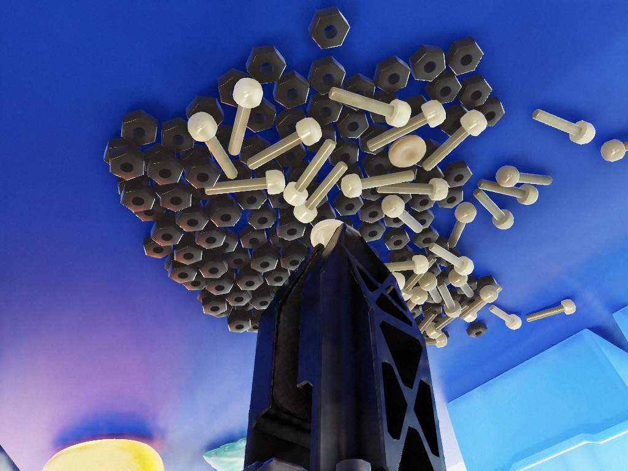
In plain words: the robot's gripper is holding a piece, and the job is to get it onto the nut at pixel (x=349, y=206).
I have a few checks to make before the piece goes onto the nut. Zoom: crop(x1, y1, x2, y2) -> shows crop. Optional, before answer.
crop(280, 160, 420, 300)
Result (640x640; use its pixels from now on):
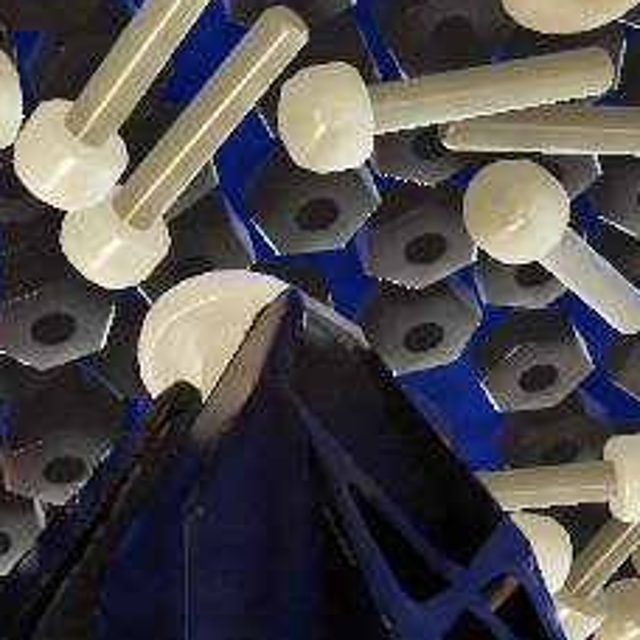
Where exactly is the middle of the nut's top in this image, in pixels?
[317, 214]
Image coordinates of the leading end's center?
[234, 344]
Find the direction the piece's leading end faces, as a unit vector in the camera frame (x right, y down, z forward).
[0.04, -0.64, 0.77]
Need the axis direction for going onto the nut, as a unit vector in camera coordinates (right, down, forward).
[-0.19, -0.73, 0.65]
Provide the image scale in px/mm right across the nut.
16.0
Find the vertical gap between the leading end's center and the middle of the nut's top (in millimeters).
7.2
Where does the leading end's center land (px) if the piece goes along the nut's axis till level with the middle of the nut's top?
[210, 260]
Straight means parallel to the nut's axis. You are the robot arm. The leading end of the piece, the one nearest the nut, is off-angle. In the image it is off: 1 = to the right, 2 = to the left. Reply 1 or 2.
1
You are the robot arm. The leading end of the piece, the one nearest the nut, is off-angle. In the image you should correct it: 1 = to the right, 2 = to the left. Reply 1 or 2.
2
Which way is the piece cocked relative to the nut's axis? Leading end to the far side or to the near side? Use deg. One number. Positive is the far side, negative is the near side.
11.8
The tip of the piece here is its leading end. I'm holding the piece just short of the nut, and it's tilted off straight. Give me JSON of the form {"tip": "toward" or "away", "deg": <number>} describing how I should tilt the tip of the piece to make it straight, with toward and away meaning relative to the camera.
{"tip": "toward", "deg": 11.8}
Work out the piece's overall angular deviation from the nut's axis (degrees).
15.6
